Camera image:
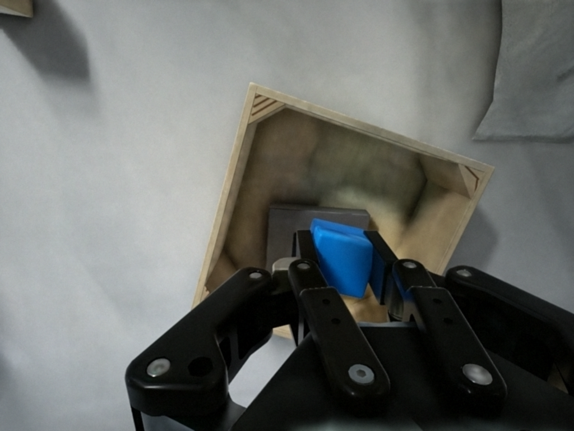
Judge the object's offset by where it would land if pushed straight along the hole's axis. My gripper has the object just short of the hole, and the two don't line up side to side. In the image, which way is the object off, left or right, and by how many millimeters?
Right, 12 mm
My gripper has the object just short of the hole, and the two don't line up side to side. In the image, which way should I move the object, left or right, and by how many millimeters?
Left, 12 mm
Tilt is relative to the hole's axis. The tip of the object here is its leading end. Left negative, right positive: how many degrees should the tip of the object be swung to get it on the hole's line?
2°
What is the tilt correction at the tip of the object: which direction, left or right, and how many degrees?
Right, 2°
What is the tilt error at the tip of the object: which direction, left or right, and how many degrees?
Left, 2°
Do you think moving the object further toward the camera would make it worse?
Yes
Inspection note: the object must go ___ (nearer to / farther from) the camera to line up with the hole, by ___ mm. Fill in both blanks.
Farther from, 19 mm
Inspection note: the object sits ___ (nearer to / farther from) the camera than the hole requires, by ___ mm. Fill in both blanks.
Nearer to, 19 mm
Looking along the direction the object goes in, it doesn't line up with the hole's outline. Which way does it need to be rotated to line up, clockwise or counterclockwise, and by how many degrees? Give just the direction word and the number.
counterclockwise 9
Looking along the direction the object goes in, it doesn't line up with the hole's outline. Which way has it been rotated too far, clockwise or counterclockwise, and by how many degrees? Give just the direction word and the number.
clockwise 9
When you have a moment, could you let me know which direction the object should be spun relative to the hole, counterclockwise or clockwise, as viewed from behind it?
Counterclockwise
